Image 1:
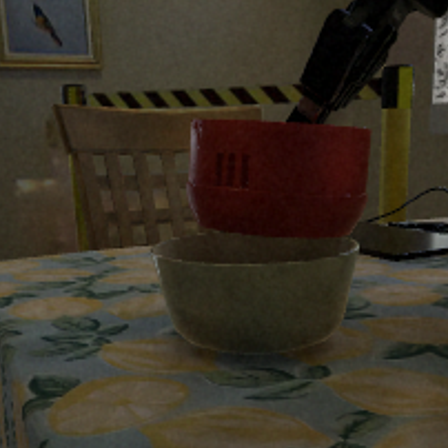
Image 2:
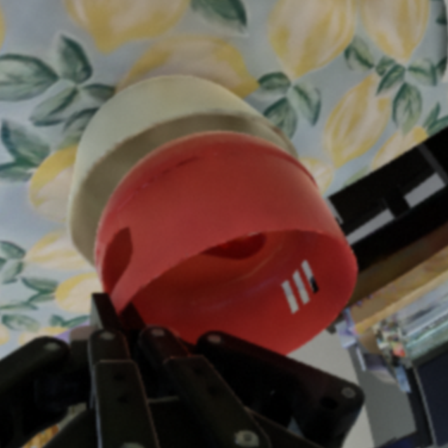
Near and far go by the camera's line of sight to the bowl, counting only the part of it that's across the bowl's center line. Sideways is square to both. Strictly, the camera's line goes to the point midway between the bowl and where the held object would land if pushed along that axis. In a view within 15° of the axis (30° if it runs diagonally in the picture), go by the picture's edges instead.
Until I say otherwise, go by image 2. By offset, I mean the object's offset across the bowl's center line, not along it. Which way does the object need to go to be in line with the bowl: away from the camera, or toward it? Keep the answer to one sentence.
It needs to go away from the camera.

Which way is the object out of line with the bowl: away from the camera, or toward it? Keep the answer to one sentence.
It is out of line toward the camera.

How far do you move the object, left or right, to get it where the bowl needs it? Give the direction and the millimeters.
5.5 mm left

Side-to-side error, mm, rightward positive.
5.5 mm

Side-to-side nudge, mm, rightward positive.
-5.5 mm

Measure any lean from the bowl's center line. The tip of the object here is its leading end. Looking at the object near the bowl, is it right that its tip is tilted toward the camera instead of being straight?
No

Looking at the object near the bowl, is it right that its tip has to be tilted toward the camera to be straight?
Yes

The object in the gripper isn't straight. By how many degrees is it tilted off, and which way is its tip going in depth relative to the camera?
5°, tip away from the camera
